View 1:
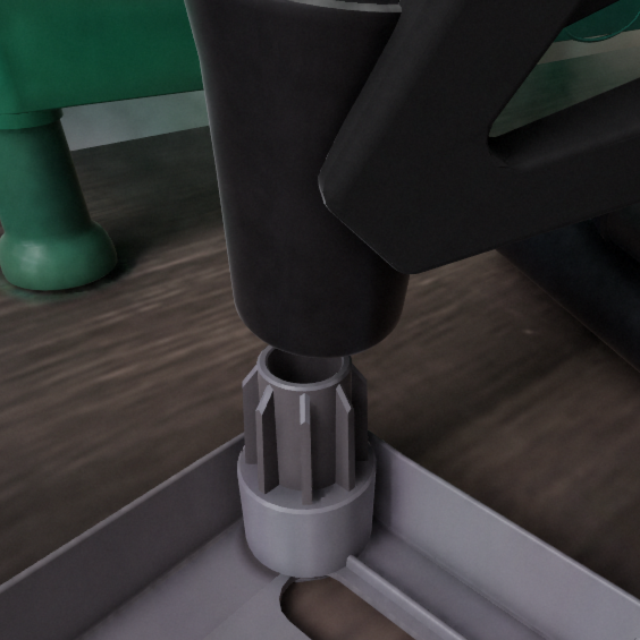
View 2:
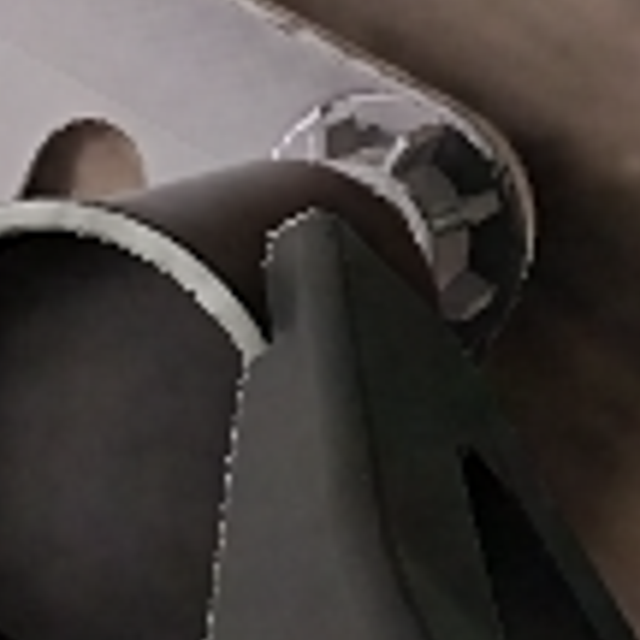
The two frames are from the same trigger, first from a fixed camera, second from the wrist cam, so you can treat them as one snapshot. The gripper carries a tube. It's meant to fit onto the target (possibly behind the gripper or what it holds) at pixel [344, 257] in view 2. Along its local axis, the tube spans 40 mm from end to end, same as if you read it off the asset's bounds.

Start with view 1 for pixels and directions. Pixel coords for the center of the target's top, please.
(304, 359)
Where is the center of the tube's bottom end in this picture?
(319, 306)
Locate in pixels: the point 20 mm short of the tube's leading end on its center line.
(324, 167)
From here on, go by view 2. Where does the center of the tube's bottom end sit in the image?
(292, 318)
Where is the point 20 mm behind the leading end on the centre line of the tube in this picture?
(191, 385)
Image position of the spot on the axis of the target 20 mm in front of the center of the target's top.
(290, 284)
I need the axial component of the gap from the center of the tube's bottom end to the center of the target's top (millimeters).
10.9
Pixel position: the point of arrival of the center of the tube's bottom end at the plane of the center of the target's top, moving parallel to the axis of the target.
(322, 300)
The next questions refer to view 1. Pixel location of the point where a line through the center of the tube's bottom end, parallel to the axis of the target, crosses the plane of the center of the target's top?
(321, 369)
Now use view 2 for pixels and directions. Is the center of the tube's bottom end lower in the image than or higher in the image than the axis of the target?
Lower
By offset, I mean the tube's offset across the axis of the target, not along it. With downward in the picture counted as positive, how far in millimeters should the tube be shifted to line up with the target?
-3.2 mm
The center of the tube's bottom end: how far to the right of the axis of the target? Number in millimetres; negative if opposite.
-1.8
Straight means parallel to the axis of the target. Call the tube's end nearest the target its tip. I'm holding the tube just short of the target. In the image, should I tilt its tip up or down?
Down
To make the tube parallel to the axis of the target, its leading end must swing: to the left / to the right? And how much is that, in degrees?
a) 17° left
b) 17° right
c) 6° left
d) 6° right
c
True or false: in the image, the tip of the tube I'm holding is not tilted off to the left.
True
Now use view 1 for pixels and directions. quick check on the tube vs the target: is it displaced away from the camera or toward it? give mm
toward the camera, 2.7 mm
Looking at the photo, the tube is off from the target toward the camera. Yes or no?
Yes
